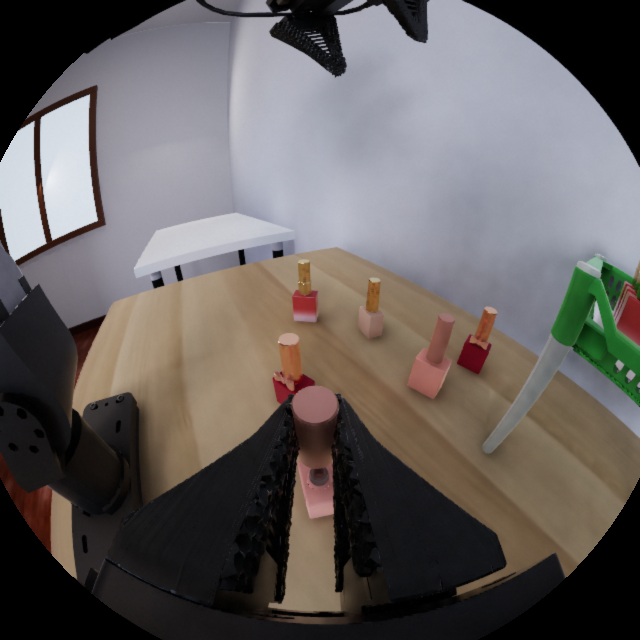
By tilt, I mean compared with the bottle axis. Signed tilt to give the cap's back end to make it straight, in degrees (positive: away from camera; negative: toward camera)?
+6.4°

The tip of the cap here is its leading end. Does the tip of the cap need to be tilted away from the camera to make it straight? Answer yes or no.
no
